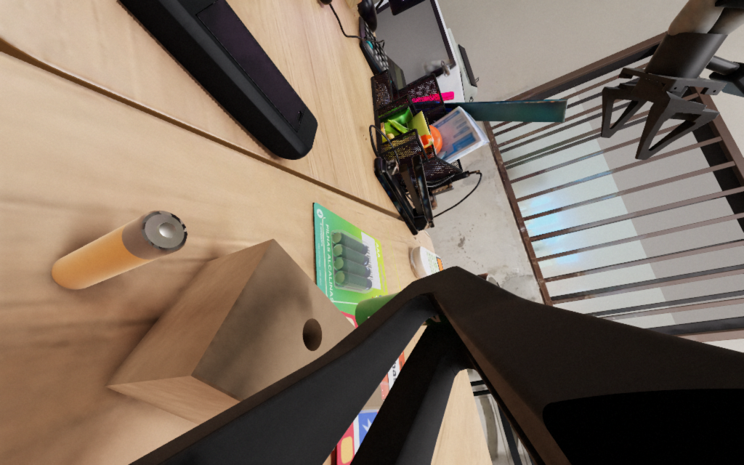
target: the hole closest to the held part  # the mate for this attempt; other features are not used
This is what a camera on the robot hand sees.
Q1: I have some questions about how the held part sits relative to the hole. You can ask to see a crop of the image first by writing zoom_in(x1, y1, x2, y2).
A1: zoom_in(260, 260, 410, 410)
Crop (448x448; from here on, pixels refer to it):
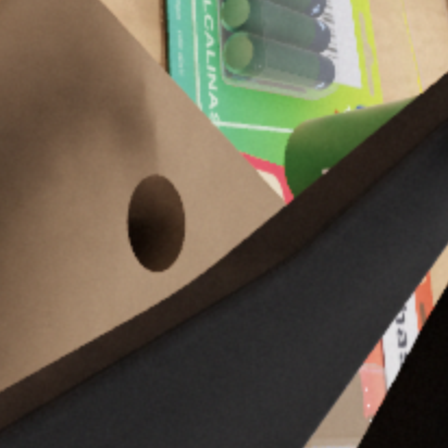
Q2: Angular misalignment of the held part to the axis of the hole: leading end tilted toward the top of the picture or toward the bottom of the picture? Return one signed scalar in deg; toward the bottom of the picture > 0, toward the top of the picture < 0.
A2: -1
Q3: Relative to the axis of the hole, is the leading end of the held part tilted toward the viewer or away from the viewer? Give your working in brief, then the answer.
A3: If it were straight, the held part would be seen about 63° from end-on
It's seen about 45° from end-on
Its tail end leans 63 - 45 = 18° toward the viewer, so its leading end points away from the viewer
Answer: Away
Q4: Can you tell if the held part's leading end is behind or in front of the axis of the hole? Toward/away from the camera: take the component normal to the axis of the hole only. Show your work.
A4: Leading end at [314, 166], hole at [157, 222]
Gap along the axis ≈ 26.3 mm
Pushed straight in, it lands at [128, 200]
Its miss has a component of 27.5 px toward the viewer
Scale that way ≈ 5.15 px/mm
Offset = 27.5 / 5.15 = 5.3 mm
Answer: In front
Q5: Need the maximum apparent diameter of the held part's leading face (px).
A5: 96 px
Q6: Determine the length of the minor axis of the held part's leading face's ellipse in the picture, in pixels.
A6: 65 px
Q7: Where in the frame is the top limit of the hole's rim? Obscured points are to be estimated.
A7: [153, 174]
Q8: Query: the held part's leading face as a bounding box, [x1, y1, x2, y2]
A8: [280, 120, 345, 215]
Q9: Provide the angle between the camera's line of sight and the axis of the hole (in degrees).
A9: 52°
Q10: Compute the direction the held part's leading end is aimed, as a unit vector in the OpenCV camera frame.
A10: [-0.72, 0.31, 0.62]
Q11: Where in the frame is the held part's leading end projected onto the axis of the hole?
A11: [339, 192]
